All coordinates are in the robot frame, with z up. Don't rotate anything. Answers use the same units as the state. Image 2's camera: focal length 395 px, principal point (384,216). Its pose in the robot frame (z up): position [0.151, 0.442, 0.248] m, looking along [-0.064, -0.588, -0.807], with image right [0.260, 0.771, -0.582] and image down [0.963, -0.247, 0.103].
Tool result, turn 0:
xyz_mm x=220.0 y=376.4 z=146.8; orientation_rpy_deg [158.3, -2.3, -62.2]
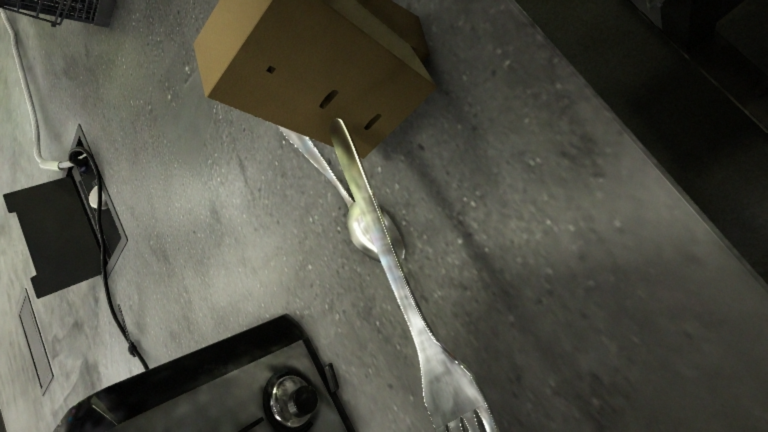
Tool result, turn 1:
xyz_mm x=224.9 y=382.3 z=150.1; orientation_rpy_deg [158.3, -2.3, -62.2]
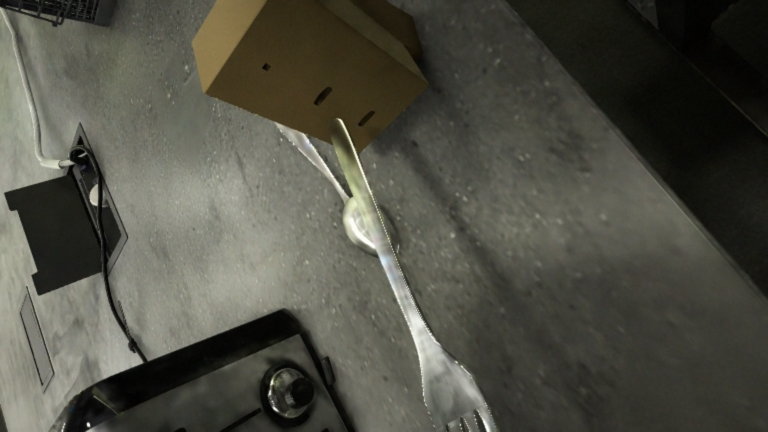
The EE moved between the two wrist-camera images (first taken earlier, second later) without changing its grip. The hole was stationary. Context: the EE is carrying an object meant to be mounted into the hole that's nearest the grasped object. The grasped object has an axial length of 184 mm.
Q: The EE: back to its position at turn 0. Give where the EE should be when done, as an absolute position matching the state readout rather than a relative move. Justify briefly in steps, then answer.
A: Now at x=224.9 y=382.3 z=150.1
Move by x=-4.9 y=-5.9 z=-3.3
x: 224.9 - 4.9 = 220.0
y: 382.3 - 5.9 = 376.4
z: 150.1 - 3.3 = 146.8
Answer: x=220.0 y=376.4 z=146.8
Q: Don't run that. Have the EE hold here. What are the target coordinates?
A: x=224.9 y=382.3 z=150.1
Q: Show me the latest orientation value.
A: [158.3, -2.3, -62.2]
